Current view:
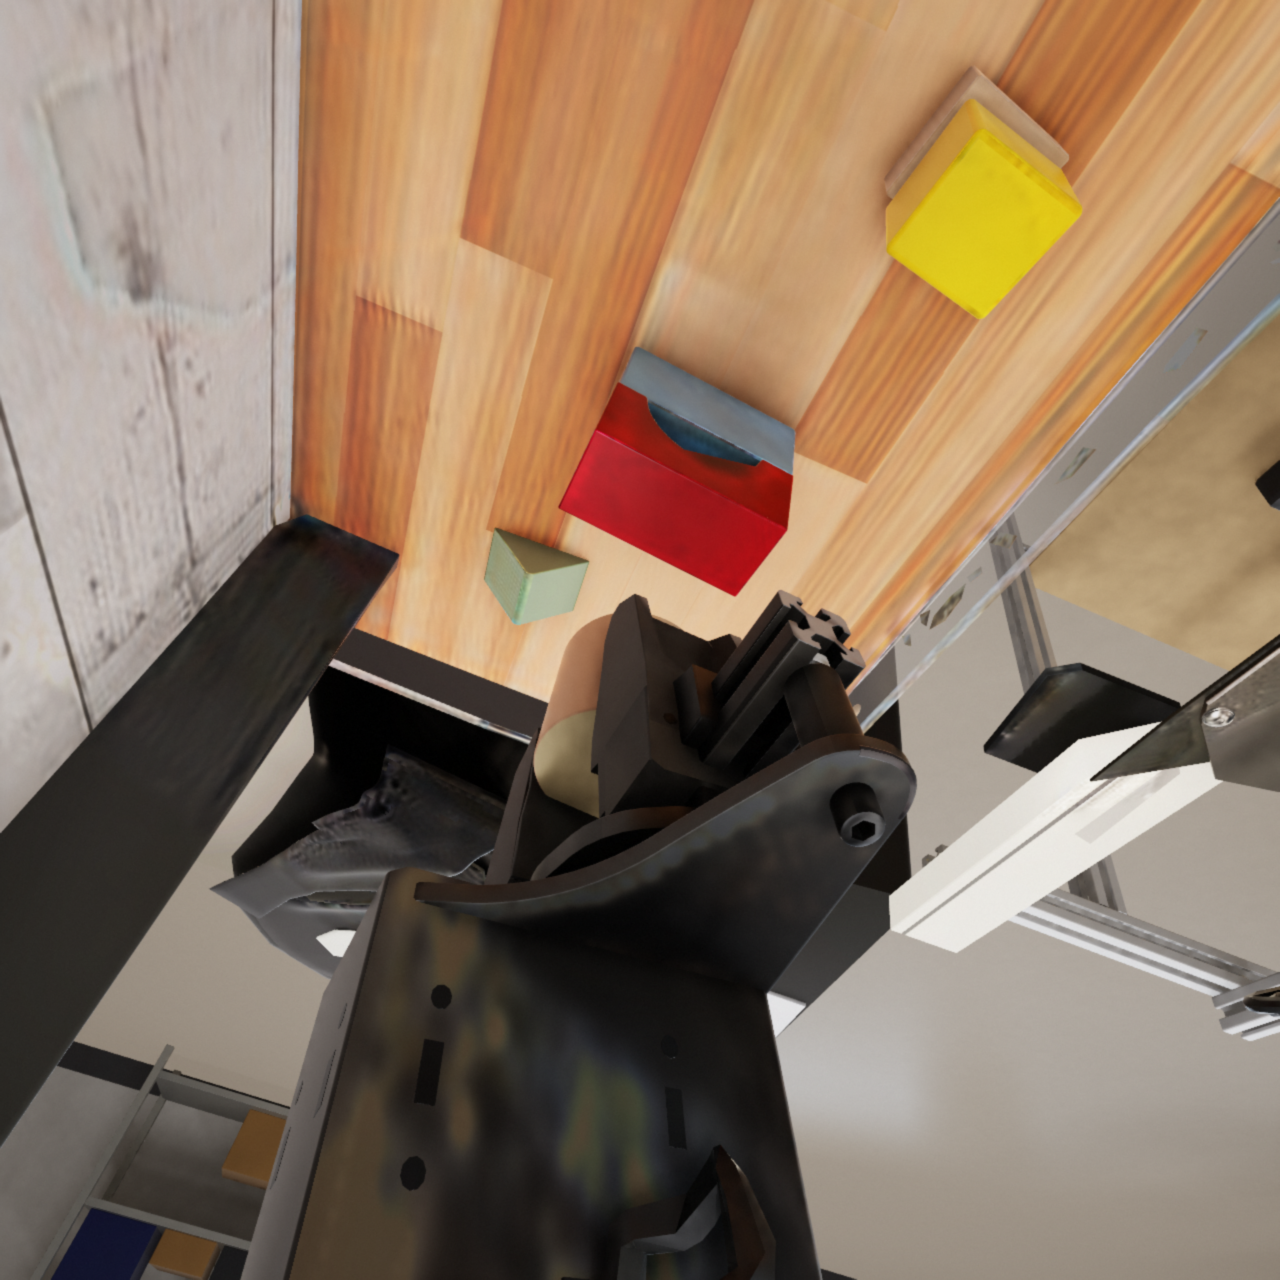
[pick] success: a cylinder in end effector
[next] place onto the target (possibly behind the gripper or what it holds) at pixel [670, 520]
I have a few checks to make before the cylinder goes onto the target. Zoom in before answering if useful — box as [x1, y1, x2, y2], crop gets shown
[320, 180, 890, 750]
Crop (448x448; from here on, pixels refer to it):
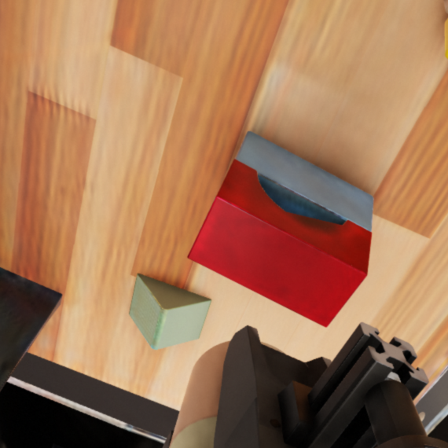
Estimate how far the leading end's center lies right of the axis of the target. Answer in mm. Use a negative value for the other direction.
1
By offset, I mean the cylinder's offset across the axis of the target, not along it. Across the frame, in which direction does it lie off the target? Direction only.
right
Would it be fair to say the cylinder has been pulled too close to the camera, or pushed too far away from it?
pulled
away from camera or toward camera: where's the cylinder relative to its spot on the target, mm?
toward camera, 16 mm
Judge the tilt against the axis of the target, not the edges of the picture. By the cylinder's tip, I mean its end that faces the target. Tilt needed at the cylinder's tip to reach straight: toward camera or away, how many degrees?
Toward, 9°
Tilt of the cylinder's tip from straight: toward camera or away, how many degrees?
Away, 9°
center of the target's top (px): [275, 267]
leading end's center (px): [247, 386]
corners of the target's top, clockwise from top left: [215, 197], [368, 274], [326, 328], [186, 260]
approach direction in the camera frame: [0.18, -0.68, 0.71]
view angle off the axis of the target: 36°
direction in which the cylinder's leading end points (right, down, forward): [0.10, -0.58, 0.81]
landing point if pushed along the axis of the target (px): [287, 231]
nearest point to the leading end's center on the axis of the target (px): [233, 423]
